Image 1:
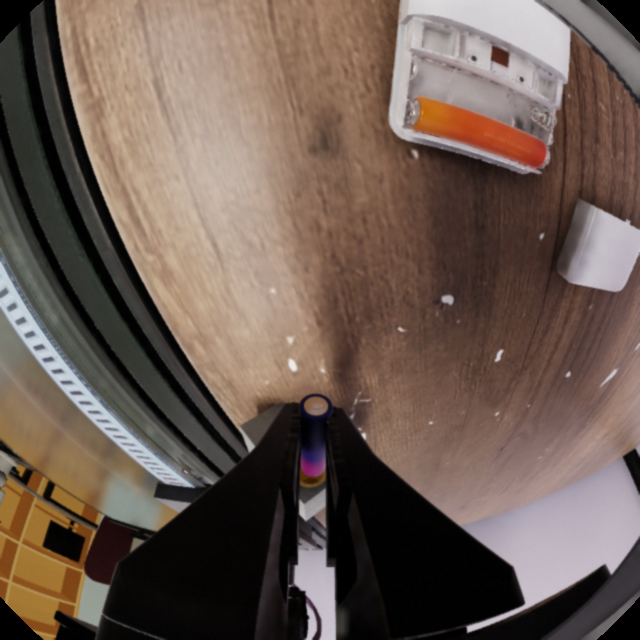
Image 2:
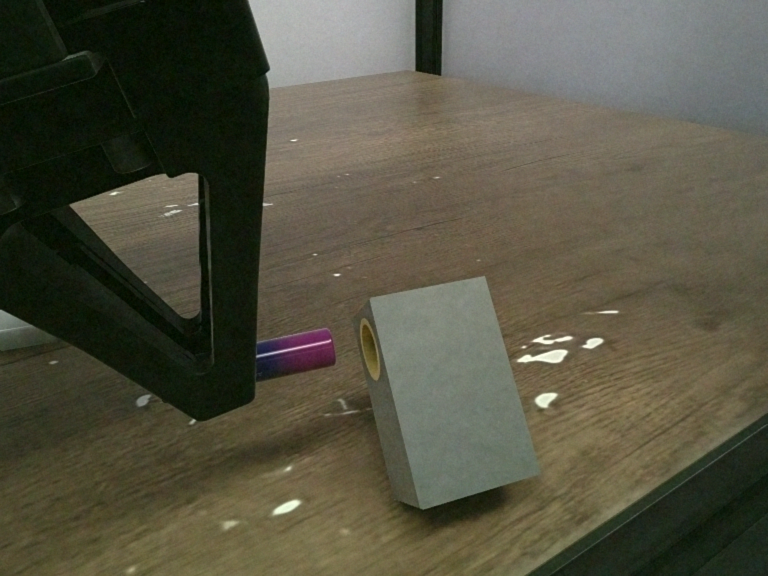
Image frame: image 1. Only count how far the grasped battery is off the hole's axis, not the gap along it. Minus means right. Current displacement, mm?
-1.5 mm
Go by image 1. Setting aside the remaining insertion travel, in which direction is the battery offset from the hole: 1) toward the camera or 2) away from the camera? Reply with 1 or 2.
1
